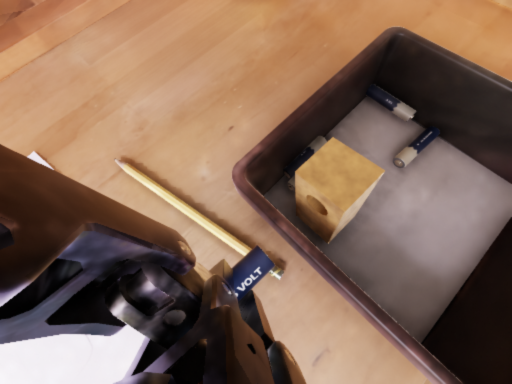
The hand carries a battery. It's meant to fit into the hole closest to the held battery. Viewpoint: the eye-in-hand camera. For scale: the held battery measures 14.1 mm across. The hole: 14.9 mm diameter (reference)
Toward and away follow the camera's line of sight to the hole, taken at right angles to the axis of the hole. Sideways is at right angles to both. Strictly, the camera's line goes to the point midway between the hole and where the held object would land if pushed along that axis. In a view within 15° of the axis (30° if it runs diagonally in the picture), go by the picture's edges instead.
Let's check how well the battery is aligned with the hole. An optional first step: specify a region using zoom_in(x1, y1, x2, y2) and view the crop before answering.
zoom_in(210, 180, 360, 330)
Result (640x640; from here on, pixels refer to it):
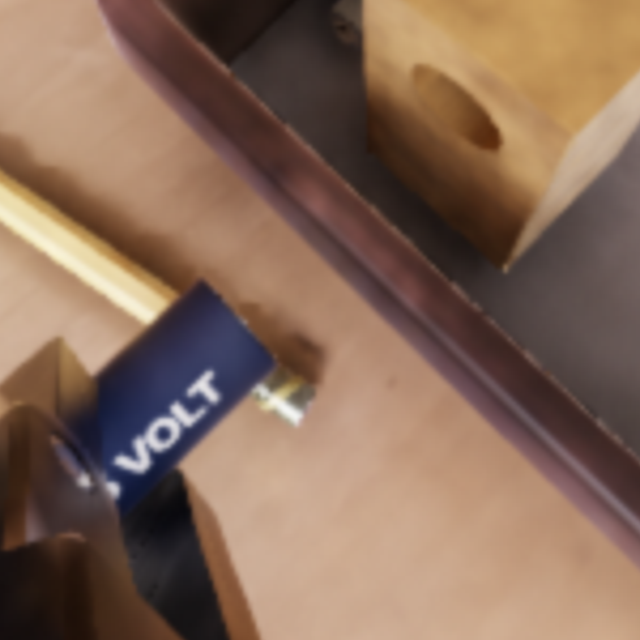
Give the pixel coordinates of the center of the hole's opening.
[455, 107]
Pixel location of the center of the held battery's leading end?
[240, 318]
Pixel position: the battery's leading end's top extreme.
[201, 273]
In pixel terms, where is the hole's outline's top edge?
[412, 66]
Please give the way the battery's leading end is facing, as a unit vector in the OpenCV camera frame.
[0.74, -0.66, 0.14]
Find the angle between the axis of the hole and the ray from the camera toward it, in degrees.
71 degrees
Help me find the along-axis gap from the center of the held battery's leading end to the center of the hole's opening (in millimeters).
38 mm
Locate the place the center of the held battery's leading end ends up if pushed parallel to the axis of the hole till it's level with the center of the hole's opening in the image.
[458, 105]
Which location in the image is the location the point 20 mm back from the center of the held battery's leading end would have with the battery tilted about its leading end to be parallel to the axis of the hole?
[115, 440]
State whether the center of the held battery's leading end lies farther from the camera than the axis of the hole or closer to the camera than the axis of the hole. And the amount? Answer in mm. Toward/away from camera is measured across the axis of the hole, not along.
closer, 2 mm
